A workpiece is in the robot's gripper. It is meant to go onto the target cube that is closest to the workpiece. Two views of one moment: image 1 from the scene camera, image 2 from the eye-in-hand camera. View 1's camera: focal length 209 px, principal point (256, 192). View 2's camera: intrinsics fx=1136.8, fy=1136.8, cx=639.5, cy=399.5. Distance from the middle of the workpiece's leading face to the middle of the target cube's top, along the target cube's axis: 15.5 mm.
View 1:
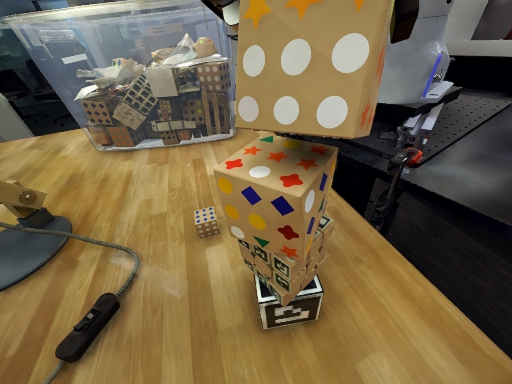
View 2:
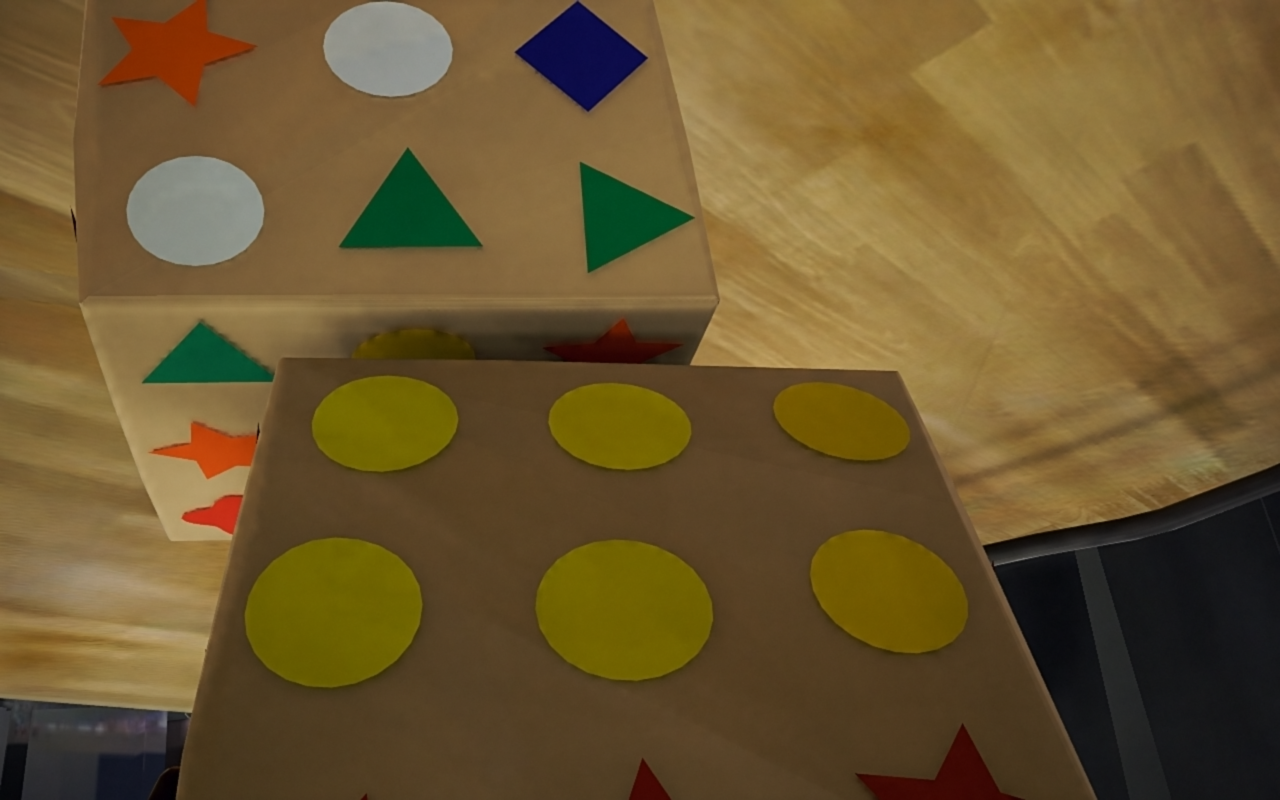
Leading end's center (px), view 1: (307, 133)
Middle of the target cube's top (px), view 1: (277, 156)
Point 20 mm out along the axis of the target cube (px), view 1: (276, 124)
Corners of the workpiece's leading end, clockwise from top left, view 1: (233, 129), (282, 129), (369, 136), (353, 140)
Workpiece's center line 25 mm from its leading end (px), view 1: (314, 81)
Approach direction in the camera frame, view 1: [0.09, 0.78, 0.61]
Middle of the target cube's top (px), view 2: (407, 447)
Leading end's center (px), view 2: (575, 561)
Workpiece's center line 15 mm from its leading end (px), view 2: (589, 684)
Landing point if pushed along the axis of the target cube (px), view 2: (560, 426)
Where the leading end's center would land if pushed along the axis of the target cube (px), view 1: (305, 158)
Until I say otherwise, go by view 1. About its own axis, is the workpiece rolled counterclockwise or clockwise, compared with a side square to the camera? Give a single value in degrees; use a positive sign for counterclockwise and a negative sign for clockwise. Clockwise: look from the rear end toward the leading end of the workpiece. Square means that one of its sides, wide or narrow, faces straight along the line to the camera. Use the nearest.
-19
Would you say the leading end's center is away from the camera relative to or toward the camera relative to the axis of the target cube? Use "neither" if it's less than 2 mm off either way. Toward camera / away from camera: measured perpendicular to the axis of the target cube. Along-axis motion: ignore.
Toward
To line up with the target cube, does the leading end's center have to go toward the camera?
No
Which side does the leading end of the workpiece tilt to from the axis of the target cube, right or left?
Left
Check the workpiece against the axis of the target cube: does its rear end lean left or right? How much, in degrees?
Right, 6 degrees
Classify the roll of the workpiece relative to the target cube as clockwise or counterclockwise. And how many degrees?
Counterclockwise, 2 degrees
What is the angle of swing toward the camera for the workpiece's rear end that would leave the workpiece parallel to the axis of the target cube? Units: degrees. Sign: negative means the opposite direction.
20
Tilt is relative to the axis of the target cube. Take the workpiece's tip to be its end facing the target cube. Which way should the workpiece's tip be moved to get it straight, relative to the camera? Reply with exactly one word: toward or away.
away
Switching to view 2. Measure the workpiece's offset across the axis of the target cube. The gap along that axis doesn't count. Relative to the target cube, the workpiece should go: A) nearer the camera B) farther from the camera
B
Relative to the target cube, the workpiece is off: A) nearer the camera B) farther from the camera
A
